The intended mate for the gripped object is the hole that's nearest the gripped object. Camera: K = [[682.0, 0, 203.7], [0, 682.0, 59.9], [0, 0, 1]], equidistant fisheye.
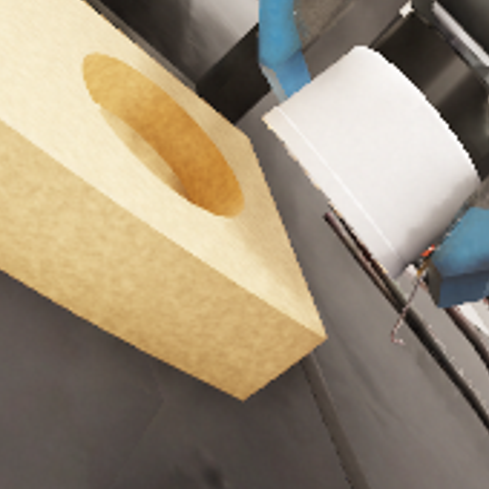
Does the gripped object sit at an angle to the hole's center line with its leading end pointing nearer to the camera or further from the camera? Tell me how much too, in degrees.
nearer, 12 deg
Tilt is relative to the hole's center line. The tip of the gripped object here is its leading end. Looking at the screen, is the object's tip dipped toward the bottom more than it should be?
No
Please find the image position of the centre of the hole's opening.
x=166, y=132
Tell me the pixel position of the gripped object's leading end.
x=327, y=199
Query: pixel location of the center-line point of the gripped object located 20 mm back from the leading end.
x=407, y=134
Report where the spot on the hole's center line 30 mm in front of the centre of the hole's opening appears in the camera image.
x=274, y=25
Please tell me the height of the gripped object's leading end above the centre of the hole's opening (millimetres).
14.1 mm
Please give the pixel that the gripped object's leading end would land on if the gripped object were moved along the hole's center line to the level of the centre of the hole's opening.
x=274, y=245
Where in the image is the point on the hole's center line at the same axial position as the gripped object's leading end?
x=216, y=83
